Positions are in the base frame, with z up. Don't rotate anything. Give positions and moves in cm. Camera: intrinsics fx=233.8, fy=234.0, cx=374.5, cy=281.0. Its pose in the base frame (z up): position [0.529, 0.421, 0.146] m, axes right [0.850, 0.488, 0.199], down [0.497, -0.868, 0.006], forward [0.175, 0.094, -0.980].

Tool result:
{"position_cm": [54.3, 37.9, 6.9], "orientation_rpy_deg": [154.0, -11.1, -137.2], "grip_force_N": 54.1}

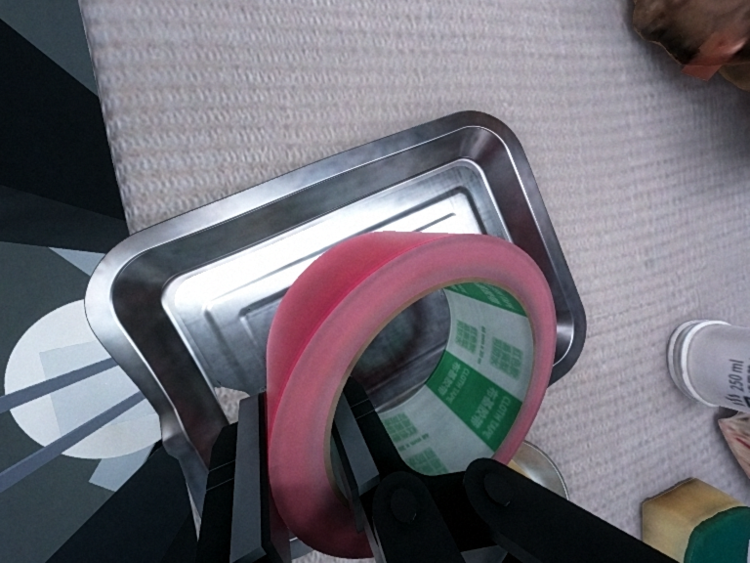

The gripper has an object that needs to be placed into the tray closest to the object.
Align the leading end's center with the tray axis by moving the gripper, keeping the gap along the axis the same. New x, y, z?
[54.7, 39.0, 6.9]
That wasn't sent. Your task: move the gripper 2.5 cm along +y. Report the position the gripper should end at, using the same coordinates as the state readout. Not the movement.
[54.3, 40.4, 6.9]
